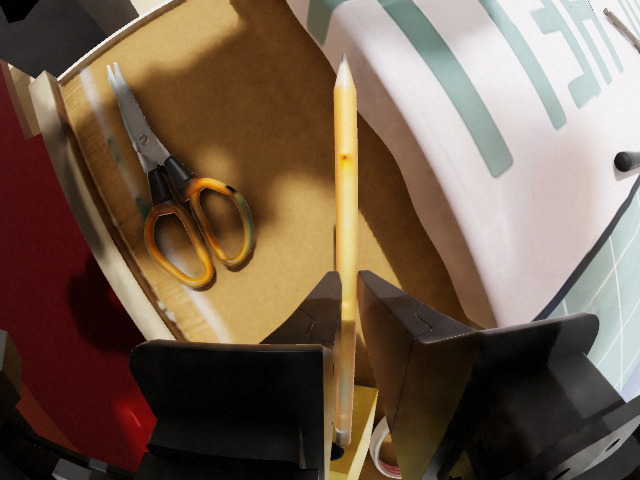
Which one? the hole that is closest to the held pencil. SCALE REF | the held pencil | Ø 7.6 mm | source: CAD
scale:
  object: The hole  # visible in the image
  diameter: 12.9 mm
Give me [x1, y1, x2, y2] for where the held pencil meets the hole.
[290, 380, 390, 480]
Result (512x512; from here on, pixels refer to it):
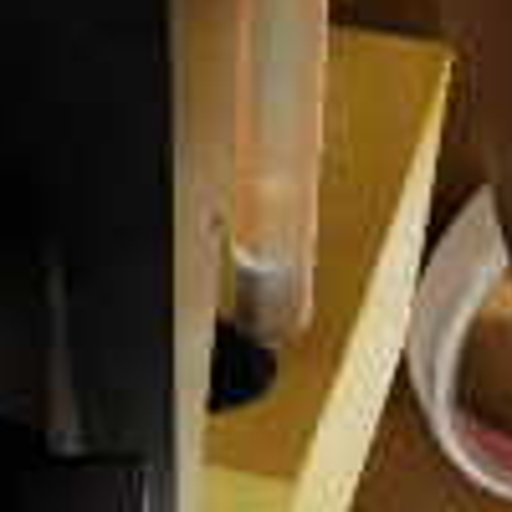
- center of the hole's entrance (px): [199, 363]
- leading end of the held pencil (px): [269, 325]
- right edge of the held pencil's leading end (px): [308, 327]
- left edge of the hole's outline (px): [131, 356]
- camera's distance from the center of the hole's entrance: 16.1 cm
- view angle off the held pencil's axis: 39°
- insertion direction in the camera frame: [-0.05, 1.00, 0.07]
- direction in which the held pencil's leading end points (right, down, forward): [0.02, 0.98, 0.22]
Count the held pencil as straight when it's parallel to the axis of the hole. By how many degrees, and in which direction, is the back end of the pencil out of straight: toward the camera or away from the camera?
9°, toward the camera
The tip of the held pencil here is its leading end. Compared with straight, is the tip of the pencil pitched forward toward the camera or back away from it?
The tip is pitched back away from the camera.
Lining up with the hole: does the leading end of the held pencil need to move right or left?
left
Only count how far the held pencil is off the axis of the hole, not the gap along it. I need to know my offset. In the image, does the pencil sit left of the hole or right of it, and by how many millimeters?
Right of it, 6.3 mm
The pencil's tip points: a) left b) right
b
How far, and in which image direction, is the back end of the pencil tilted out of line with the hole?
3° to the left
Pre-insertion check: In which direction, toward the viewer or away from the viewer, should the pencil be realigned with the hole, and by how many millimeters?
Toward the viewer, 4.4 mm
